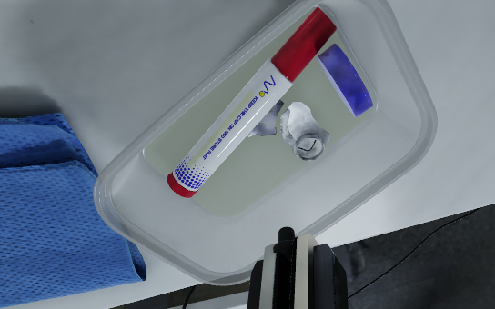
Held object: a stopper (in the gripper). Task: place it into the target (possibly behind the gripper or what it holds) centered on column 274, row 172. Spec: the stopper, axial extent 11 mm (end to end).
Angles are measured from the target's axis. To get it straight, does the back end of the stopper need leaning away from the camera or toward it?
Toward the camera
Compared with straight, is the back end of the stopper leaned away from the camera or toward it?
Away from the camera
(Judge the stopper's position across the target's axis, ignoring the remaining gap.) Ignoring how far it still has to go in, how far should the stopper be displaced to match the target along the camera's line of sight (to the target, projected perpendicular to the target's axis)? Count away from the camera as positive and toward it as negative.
+11.8 mm
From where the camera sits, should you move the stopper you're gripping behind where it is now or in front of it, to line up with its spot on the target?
Behind
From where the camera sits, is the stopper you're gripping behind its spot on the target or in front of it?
In front
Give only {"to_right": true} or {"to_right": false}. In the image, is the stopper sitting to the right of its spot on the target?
{"to_right": false}
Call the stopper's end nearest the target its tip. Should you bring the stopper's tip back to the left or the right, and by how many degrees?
The left, 9°
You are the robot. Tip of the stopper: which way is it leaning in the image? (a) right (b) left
a
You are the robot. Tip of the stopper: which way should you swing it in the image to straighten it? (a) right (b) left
b
